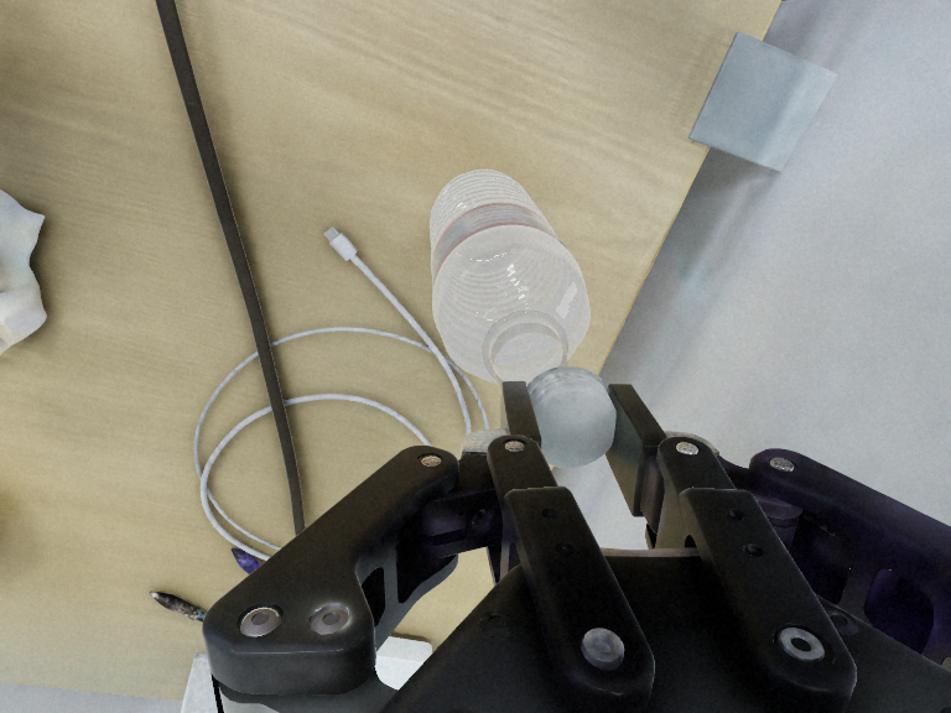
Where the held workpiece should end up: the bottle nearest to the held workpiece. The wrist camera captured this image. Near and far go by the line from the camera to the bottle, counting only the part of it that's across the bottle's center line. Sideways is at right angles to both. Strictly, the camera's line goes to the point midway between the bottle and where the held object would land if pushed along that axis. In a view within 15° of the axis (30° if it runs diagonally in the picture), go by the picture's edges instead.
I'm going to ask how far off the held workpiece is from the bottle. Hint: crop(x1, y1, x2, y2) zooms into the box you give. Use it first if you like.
crop(450, 270, 640, 460)
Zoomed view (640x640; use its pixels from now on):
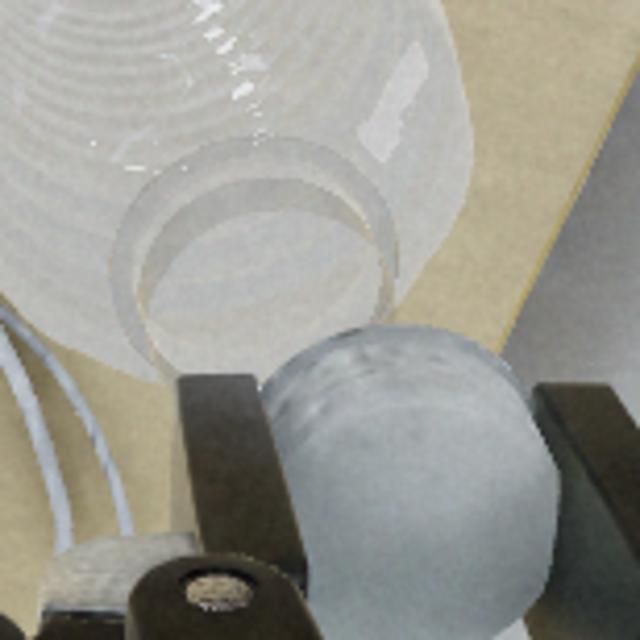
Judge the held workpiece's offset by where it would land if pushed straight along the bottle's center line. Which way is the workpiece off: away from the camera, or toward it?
away
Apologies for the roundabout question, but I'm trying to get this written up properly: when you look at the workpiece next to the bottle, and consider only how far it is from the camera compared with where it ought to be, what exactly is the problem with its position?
It's too far from the camera
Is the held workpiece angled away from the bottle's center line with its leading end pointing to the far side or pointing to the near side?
Far side
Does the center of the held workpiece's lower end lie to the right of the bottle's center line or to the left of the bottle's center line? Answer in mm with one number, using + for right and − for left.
5.4
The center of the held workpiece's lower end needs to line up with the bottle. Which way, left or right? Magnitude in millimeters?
5.4 mm left
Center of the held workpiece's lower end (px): [386, 470]
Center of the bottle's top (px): [259, 287]
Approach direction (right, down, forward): [-0.08, -0.48, 0.88]
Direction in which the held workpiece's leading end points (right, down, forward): [-0.03, -0.36, 0.93]
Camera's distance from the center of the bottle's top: 19.6 cm
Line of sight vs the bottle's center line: 30°
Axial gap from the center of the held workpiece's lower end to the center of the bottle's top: 31.4 mm
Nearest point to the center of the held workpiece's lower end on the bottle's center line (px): [316, 455]
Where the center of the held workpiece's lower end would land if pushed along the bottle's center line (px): [320, 302]
